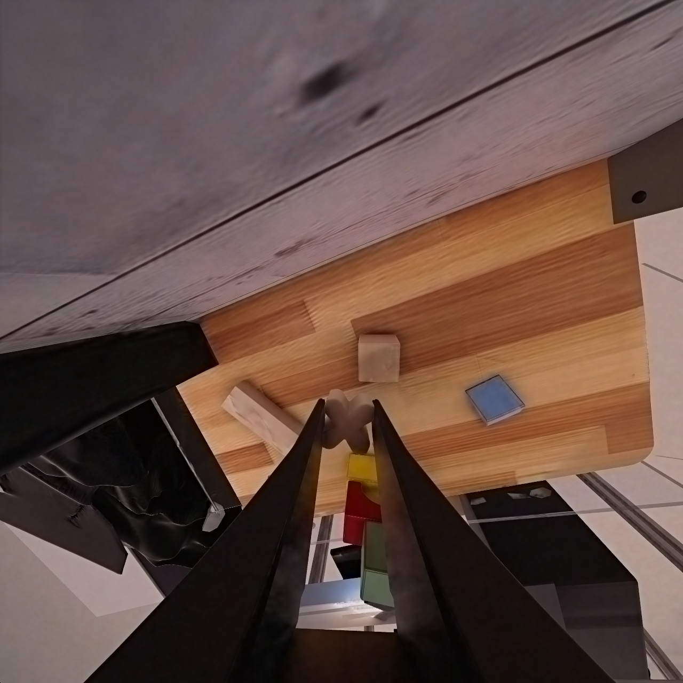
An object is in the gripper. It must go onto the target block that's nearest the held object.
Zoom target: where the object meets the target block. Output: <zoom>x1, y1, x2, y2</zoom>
<zoom>270, 290, 440, 460</zoom>
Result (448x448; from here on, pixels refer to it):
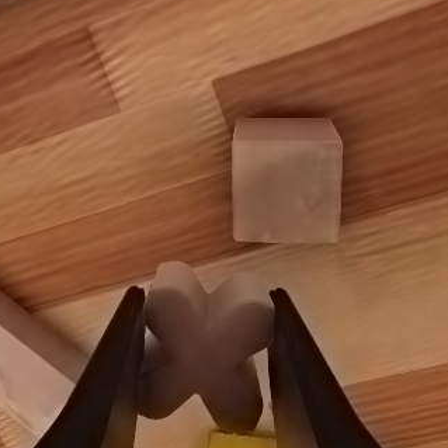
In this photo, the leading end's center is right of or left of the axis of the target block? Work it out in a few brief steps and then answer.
Leading end at (203, 320), target block at (286, 194)
Gap along the axis ≈ 35.1 mm
Pushed straight on, it lands at (215, 252)
Its miss has a component of 67.9 px left
Scale that way ≈ 3.54 px/mm
Offset = 67.9 / 3.54 = 19.2 mm
Final answer: left
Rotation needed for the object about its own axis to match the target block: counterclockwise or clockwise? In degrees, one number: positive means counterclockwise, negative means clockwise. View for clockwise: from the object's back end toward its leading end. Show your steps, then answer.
Across its leading end, its midline runs from (148, 311) to (259, 329)
Matched to the target block, that would run from (147, 320) to (260, 320)
So it's rolled about 9° clockwise
Final answer: 9
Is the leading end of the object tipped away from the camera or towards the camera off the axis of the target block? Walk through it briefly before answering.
Leading end at (203, 320)
20 mm back along its center line: (202, 352)
If it were straight, that would be at (193, 377)
The difference has a component of 23.1 px towards the camera
At about 4.43 px/mm, that's 23.1 / 4.43 = 5.2 mm
Its back end leans asin(5.2 / 20) = 15° that way, so its leading end points away from the camera
Final answer: away
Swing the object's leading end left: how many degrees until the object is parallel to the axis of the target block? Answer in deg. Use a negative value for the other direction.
-5
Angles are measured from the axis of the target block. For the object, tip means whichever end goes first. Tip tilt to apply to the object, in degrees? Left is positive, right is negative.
-5°
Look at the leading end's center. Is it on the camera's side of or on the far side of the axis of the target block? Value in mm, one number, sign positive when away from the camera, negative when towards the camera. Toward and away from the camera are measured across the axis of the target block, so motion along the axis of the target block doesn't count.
19.2
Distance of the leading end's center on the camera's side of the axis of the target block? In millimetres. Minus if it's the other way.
-19.2
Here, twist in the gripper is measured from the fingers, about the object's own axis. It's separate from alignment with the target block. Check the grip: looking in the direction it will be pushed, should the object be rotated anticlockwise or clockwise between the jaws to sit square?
It should be rotated anticlockwise between the jaws.
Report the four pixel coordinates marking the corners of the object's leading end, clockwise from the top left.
(156, 256), (267, 274), (251, 384), (140, 366)
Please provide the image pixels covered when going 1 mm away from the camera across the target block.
3.4
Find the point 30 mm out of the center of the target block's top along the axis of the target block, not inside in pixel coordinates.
(292, 239)
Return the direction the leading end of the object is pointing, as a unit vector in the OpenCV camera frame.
[0.04, 0.01, 1.00]
